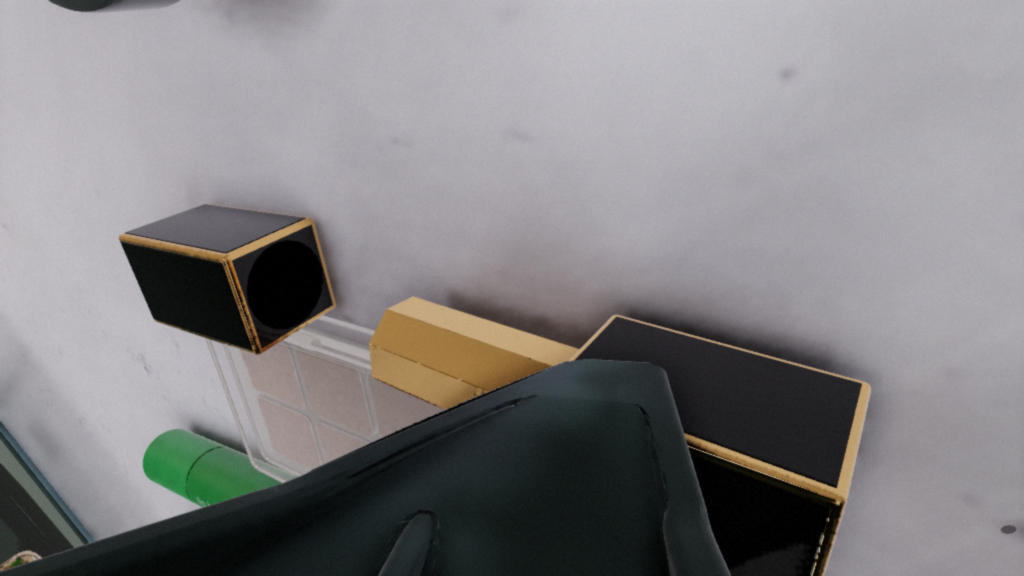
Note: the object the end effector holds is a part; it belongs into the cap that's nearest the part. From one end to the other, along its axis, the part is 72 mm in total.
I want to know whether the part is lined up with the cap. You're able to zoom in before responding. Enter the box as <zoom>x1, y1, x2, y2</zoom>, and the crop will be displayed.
<zoom>100, 30, 590, 520</zoom>
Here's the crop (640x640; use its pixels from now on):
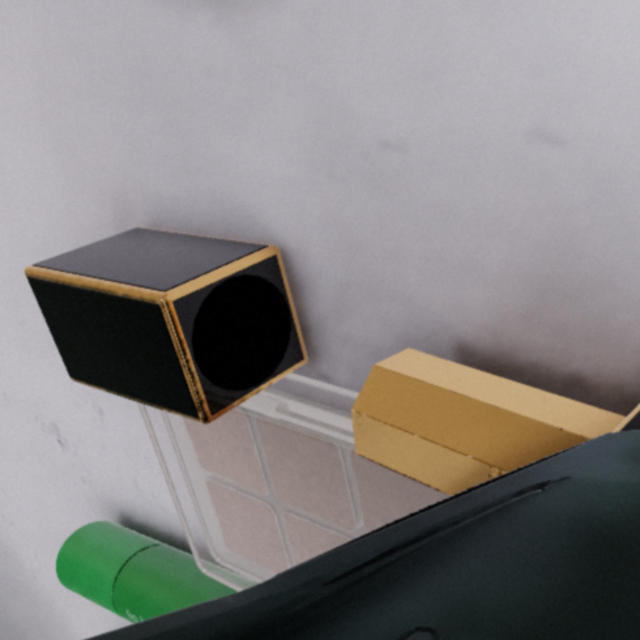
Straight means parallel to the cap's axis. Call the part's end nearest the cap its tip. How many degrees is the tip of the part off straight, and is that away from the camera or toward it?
2°, away from the camera
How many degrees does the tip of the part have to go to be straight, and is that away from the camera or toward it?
2°, toward the camera
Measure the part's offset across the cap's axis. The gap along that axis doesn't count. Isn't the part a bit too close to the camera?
No
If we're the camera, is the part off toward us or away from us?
away from us
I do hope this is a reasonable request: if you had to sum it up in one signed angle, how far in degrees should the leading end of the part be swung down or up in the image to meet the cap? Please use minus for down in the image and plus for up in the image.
-5°
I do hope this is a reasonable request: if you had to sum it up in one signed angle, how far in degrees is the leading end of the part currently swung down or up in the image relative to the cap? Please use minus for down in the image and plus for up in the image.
+5°
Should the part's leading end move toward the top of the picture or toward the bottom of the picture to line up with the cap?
up
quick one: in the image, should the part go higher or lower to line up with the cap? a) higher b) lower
a
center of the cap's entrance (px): x=244, y=333
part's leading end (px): x=396, y=407
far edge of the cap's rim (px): x=288, y=345
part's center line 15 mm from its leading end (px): x=479, y=439
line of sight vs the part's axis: 50 degrees
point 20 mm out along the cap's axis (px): x=336, y=353
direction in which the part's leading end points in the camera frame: [-0.82, -0.23, 0.52]
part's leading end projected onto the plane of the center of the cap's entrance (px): x=248, y=369
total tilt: 5 degrees
